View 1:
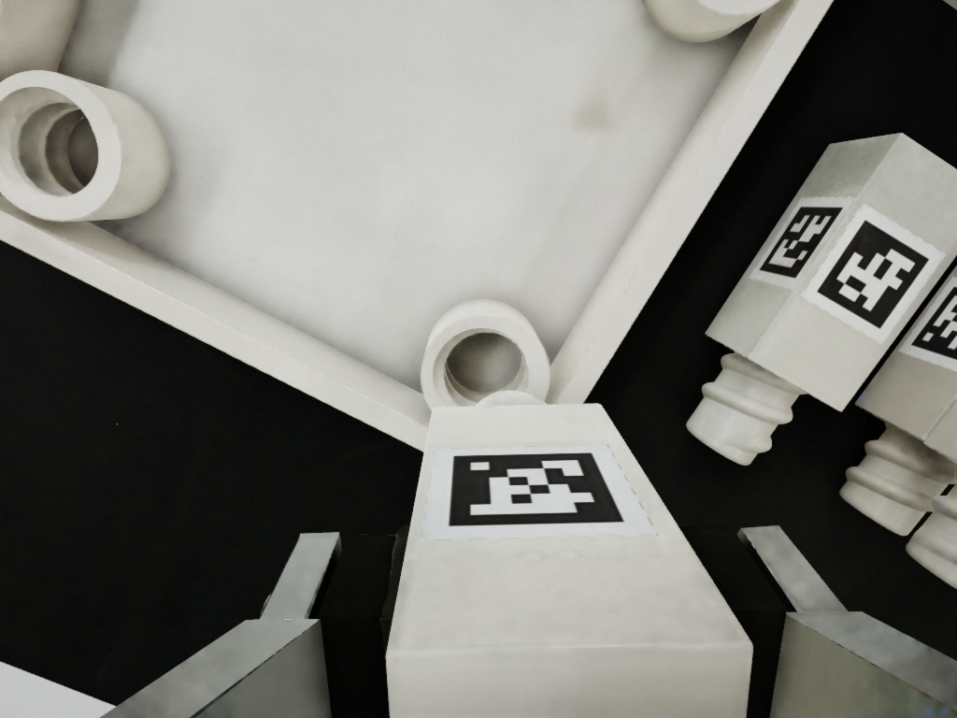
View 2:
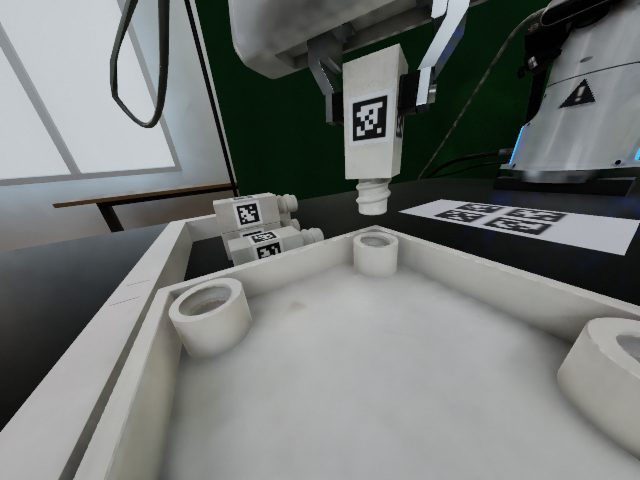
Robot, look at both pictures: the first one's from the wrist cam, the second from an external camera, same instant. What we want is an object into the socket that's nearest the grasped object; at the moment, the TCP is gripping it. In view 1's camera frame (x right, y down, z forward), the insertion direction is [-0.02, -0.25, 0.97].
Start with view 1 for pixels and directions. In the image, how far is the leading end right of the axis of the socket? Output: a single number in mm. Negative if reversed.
4.4
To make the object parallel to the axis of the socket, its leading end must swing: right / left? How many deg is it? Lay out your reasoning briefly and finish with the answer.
Leading end at (509, 431)
50 mm back along its center line: (529, 557)
If it were straight, that would be at (532, 556)
The difference has a component of 2.7 px left
At about 6.93 px/mm, that's 2.7 / 6.93 = 0.4 mm
Its back end leans asin(0.4 / 50) = 0° that way
So: 0 degrees
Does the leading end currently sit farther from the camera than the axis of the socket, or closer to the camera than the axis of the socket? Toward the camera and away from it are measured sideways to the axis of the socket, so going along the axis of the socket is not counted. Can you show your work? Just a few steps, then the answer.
View 1: leading end at (509, 431), socket at (482, 374)
View 2: leading end at (372, 212), socket at (376, 239)
Let g be the gap along the axis, d the offset away from view 1's camera, and s the offset to the right in view 1
s ≈ 4.4 mm
In view 1 it looks 13.1 mm out along the axis: 0.27 g + 0.96 d - 0.05 s = 13.1
In view 2 it looks 20.9 mm out along the axis: 0.92 g + 0.38 d + 0.05 s = 20.9
Solving: g = 18.9 mm, d = 8.5 mm
So: Farther
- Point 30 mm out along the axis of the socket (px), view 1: (485, 415)
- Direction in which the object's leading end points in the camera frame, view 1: [-0.01, -0.25, 0.97]
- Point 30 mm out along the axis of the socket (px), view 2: (377, 199)
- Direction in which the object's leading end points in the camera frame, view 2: [0.08, 0.92, 0.38]
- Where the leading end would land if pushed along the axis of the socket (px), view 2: (371, 235)
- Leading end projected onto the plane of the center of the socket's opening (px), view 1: (504, 404)
